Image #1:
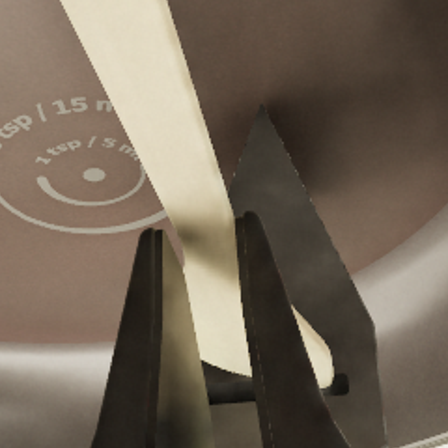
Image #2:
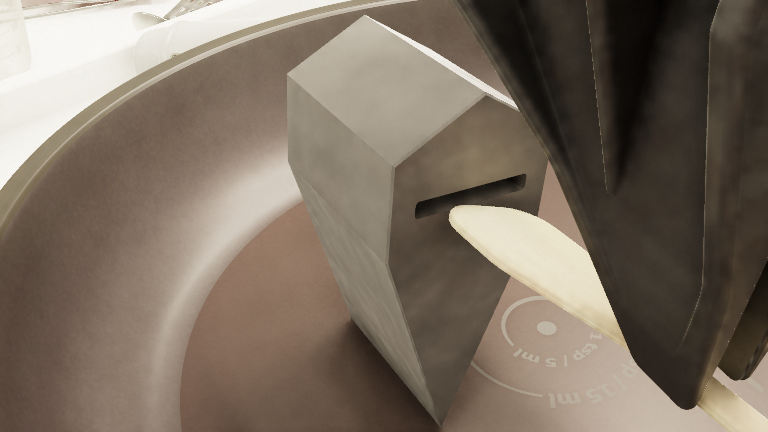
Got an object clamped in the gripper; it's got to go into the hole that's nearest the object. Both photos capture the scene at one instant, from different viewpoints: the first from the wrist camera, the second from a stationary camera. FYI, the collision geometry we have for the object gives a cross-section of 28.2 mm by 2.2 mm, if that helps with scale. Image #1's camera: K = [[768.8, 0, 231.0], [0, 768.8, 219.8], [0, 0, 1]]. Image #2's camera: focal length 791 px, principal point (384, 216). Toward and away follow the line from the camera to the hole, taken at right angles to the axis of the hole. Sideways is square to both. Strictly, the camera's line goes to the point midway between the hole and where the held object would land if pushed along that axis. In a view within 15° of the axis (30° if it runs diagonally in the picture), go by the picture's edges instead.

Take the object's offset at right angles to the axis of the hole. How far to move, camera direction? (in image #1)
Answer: 2 mm toward the camera.

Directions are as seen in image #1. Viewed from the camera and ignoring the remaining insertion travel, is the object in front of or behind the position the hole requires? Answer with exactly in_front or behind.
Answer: behind

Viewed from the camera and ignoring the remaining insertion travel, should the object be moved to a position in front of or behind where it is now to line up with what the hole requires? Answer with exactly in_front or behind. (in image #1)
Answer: in_front

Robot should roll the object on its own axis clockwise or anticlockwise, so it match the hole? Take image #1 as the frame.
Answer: anticlockwise

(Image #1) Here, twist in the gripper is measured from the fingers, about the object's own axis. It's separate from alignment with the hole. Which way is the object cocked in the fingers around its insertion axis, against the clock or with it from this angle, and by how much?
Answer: With the clock, 22°

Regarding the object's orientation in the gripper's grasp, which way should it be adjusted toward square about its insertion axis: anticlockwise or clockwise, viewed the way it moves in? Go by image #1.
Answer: Anticlockwise

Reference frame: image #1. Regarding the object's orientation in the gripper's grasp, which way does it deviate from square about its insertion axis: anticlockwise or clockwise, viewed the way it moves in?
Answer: Clockwise

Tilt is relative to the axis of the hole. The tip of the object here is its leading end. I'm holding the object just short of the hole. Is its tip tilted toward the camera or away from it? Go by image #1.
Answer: Away from the camera.

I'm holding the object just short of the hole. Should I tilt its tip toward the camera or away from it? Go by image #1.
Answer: Toward the camera.

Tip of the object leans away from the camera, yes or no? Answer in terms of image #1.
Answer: Yes
